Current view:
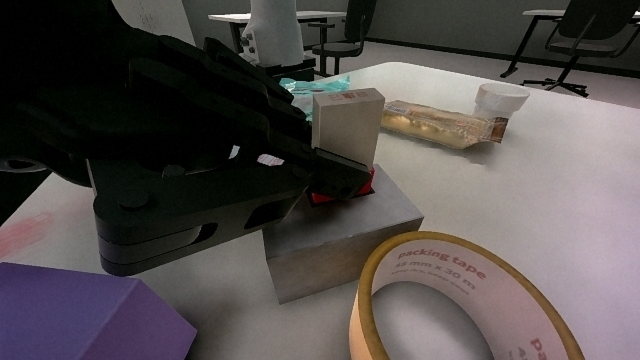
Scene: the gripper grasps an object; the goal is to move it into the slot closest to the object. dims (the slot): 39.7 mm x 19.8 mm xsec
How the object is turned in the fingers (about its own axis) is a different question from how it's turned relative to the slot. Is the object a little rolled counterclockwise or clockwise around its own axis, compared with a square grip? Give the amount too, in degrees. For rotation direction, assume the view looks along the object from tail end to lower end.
Counterclockwise, 5°

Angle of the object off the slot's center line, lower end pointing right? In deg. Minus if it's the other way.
-2

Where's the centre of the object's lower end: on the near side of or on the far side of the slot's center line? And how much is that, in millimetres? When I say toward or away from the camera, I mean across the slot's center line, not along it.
Near side, 0.1 mm

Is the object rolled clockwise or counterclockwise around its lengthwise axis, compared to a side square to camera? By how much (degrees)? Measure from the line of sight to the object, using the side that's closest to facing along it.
Counterclockwise, 24°

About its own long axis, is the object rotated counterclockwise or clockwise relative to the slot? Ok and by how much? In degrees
Clockwise, 2°

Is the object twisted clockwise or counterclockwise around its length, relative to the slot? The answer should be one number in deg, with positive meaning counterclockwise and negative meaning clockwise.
-2

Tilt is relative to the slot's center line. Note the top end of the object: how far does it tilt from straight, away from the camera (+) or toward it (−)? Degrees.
-6°

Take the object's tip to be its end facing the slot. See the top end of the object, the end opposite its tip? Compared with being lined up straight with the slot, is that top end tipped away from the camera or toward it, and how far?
Toward the camera, 6 degrees.

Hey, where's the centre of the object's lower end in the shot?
x=338, y=188

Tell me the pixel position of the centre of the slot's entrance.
x=338, y=189

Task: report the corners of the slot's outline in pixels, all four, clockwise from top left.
x=306, y=185, x=359, y=174, x=372, y=192, x=314, y=206

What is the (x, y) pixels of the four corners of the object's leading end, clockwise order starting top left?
x=308, y=183, x=359, y=174, x=369, y=192, x=314, y=203

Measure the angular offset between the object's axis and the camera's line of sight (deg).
43°

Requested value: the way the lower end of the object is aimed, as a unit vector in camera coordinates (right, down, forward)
[-0.02, 0.70, 0.71]

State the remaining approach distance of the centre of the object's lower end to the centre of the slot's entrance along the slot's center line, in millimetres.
1.2 mm

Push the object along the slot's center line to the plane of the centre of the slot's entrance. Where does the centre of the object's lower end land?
x=338, y=189

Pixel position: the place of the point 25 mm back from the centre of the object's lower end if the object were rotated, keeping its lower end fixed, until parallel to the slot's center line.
x=340, y=156
